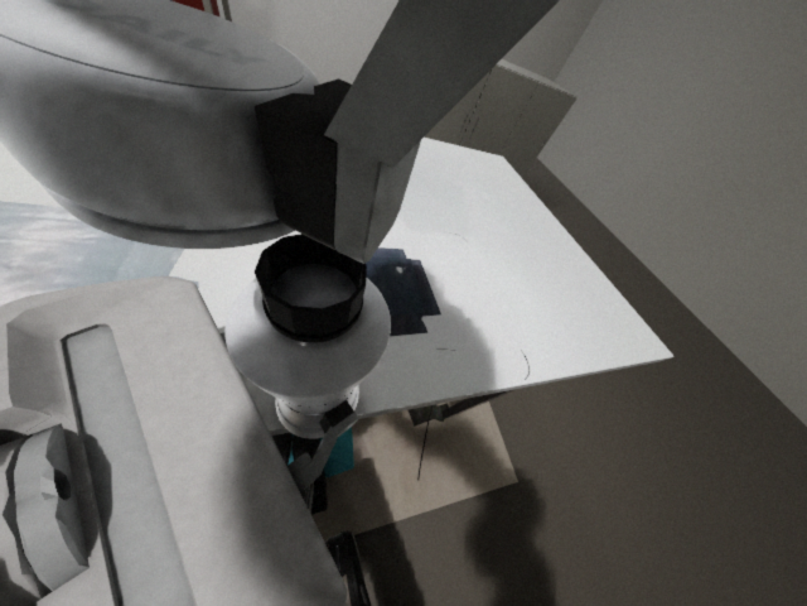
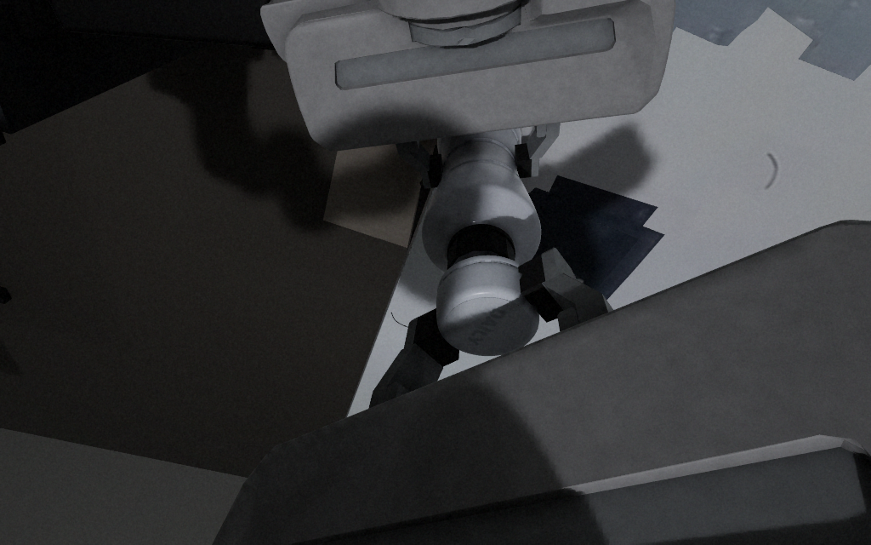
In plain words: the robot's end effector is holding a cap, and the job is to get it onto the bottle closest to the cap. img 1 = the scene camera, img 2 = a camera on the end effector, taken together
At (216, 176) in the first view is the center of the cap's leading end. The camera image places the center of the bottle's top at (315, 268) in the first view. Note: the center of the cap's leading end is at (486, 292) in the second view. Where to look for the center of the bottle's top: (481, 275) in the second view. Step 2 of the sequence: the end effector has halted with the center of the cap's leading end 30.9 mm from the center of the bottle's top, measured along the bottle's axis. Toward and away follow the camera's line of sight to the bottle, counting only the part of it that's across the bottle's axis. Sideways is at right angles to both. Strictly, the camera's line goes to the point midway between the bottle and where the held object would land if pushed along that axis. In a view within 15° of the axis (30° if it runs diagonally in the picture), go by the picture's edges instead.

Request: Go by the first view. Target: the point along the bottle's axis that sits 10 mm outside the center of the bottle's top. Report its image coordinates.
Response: (314, 245)
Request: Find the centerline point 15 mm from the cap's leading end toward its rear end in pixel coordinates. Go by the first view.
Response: (180, 71)
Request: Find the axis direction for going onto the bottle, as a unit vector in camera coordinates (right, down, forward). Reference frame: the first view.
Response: [-0.27, 0.56, 0.78]
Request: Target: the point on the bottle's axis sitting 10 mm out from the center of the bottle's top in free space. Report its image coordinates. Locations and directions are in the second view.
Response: (481, 289)
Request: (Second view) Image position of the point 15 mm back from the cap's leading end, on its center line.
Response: (487, 320)
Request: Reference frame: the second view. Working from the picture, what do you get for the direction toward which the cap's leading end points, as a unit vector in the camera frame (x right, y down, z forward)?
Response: [0.07, -0.66, 0.75]
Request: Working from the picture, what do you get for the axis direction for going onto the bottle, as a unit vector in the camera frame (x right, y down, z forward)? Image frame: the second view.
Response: [0.07, -0.66, 0.75]
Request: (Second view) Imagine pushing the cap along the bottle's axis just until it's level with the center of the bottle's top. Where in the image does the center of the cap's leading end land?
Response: (485, 246)
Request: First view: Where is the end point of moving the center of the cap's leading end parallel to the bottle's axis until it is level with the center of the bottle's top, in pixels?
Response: (253, 280)
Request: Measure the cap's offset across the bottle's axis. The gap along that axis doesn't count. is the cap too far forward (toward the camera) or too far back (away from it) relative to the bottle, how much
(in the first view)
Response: too far forward, 2.4 mm
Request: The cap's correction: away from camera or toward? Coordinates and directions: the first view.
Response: Away from the camera.
